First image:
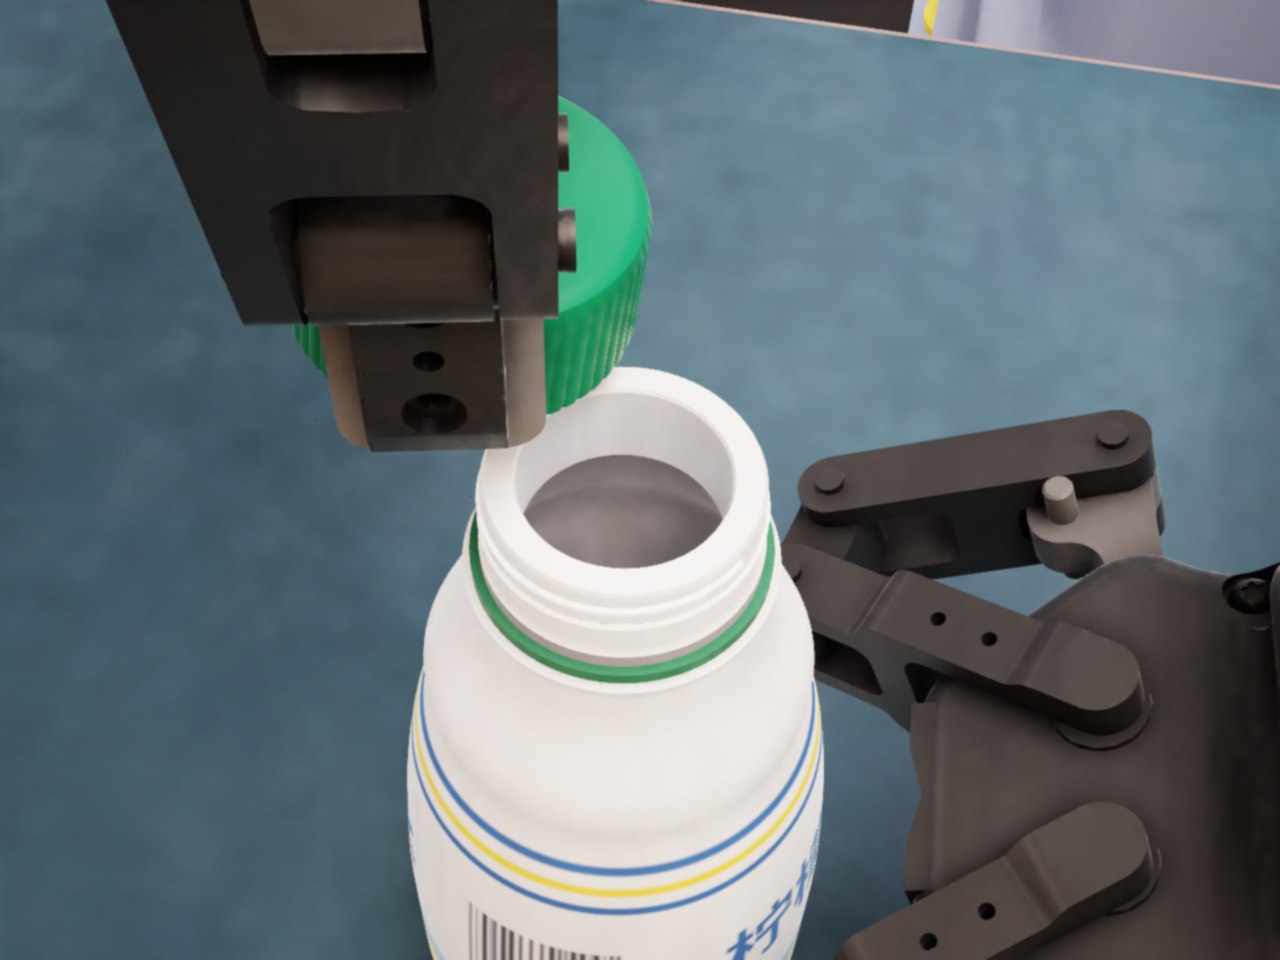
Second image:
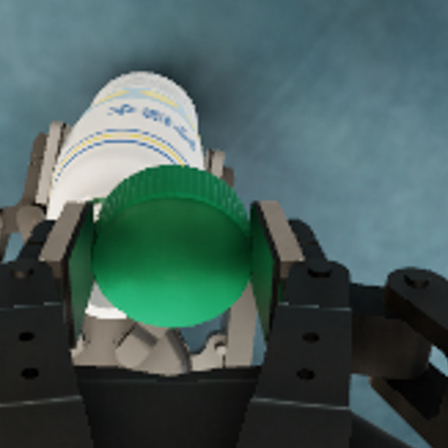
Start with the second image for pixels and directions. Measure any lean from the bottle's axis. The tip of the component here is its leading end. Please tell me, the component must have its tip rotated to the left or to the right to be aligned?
To the right.
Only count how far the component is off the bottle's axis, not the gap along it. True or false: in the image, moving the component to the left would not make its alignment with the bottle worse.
True
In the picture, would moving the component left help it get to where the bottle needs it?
Yes
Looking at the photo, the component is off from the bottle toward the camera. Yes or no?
Yes
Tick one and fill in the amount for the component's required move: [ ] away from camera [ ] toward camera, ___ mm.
Away from camera, 21 mm
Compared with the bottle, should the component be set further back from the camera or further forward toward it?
Further back
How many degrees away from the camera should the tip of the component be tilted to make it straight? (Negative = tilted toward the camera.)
6°
